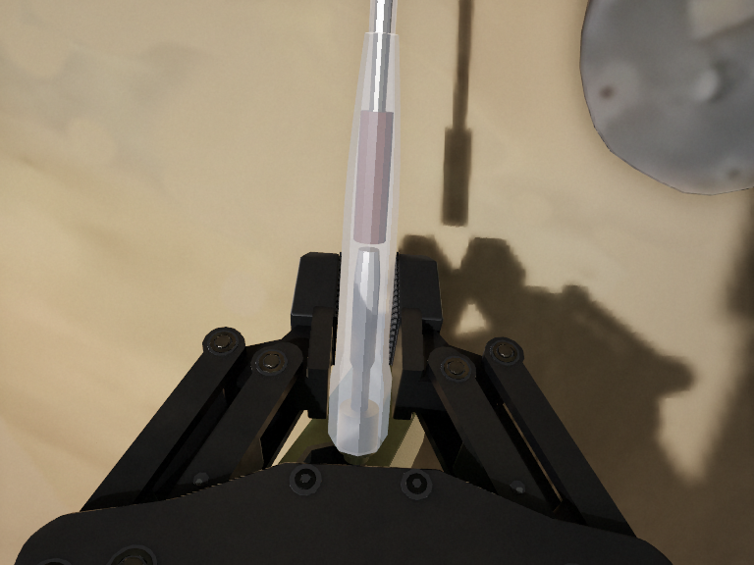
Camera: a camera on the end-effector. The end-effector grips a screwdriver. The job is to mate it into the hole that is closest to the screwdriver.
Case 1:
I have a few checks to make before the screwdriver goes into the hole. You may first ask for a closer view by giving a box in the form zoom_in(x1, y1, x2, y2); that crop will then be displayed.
zoom_in(220, 250, 520, 550)
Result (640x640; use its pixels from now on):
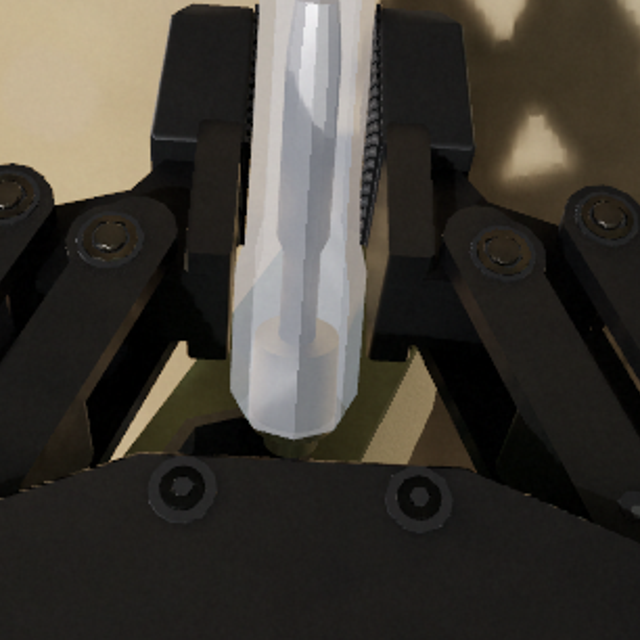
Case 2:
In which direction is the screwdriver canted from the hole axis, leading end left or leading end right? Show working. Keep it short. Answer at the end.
Leading end at [290, 445]
50 mm back along its center line: [316, 17]
If it were straight, that would be at [345, 45]
The difference has a component of 31.2 px left
At about 10.33 px/mm, that's 31.2 / 10.33 = 3.0 mm
Its tail end leans asin(3.0 / 50) = 3° that way, so its leading end points right
Answer: right
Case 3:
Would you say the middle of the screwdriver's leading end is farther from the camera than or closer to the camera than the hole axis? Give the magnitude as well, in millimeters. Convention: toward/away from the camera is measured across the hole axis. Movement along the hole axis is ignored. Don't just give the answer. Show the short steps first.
Leading end at [290, 445], hole at [238, 462]
Gap along the axis ≈ 5.5 mm
Pushed straight in, it lands at [285, 482]
Its miss has a component of 14.3 px closer to the camera
Scale that way ≈ 6.42 px/mm
Offset = 14.3 / 6.42 = 2.2 mm
Answer: 2.2 mm closer
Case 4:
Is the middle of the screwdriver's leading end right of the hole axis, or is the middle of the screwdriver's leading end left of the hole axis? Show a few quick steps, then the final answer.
Leading end at [290, 445], hole at [238, 462]
Gap along the axis ≈ 5.5 mm
Pushed straight in, it lands at [285, 482]
Its miss has a component of 49.1 px right
Scale that way ≈ 8.72 px/mm
Offset = 49.1 / 8.72 = 5.6 mm
Answer: right
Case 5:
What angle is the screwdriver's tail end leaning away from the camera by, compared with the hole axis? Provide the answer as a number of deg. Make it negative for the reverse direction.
+8
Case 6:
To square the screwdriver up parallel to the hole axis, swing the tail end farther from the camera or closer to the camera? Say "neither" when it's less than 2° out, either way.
closer
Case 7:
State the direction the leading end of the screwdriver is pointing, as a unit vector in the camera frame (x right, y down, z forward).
[-0.06, 0.94, 0.32]
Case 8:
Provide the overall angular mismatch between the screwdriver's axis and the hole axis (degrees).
8
